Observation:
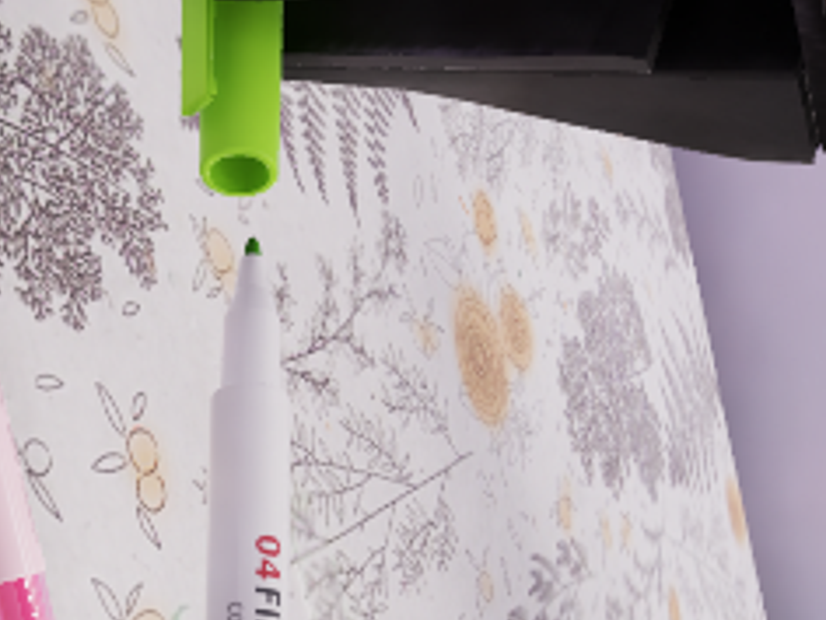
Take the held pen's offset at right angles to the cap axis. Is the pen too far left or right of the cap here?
right
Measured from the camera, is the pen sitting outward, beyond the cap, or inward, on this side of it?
Inward
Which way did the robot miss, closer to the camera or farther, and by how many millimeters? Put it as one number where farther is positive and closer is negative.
-4 mm
